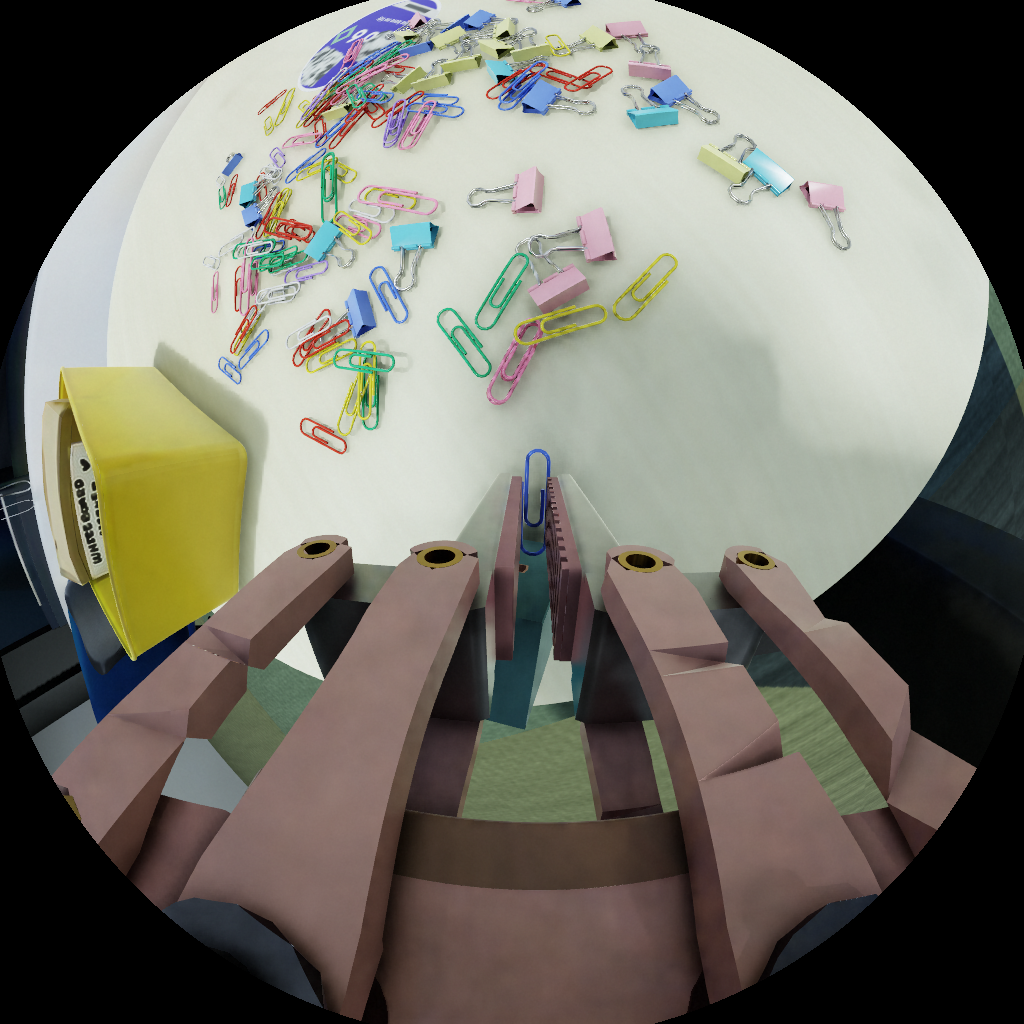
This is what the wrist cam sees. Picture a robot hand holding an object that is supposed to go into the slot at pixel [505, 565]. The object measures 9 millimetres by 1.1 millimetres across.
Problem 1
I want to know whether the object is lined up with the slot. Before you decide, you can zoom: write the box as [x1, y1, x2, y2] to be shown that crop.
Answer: [470, 450, 620, 600]
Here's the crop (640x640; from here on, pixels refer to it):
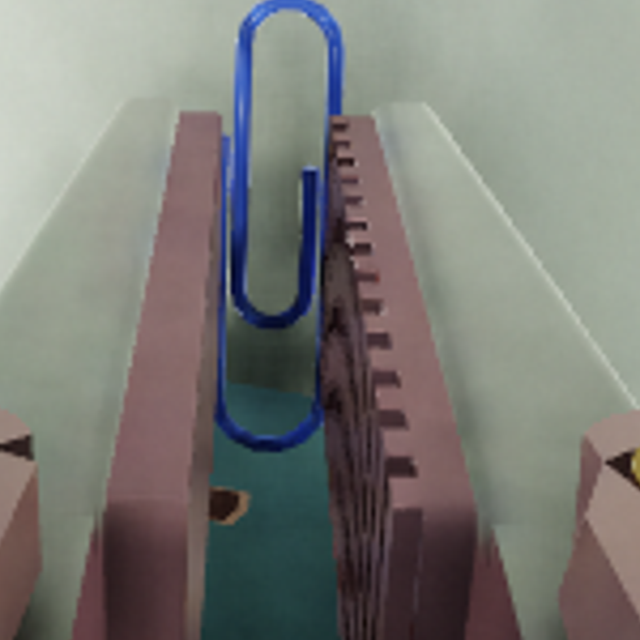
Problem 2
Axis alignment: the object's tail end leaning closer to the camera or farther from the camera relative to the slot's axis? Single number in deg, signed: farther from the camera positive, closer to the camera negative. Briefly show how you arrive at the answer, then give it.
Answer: Leading end at (266, 451)
30 mm back along its center line: (278, 45)
If it were straight, that would be at (312, 47)
The difference has a component of 0.5 px closer to the camera
At about 1.93 px/mm, that's 0.5 / 1.93 = 0.3 mm
Its tail end leans asin(0.3 / 30) = 1° that way, so its leading end points farther from the camera
Answer: -1
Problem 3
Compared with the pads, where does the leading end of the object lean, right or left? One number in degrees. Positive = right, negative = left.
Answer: 0
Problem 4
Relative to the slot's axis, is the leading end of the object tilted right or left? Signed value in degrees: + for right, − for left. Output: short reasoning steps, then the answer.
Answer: Leading end at (266, 451)
30 mm back along its center line: (278, 45)
If it were straight, that would be at (312, 47)
The difference has a component of 34.2 px left
At about 14.55 px/mm, that's 34.2 / 14.55 = 2.4 mm
Its tail end leans asin(2.4 / 30) = 5° that way, so its leading end points right
Answer: +5
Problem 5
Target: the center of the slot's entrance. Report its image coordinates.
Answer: (150, 491)
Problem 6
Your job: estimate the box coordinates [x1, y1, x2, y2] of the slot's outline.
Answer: [54, 461, 246, 522]
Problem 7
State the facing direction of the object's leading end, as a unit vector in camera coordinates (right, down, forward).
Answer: [-0.01, 0.96, 0.28]
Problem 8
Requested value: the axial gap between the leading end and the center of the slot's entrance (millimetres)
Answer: 4.1
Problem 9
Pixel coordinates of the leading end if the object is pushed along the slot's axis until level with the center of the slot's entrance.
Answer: (260, 502)
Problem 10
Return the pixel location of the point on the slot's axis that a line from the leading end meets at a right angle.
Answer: (155, 440)
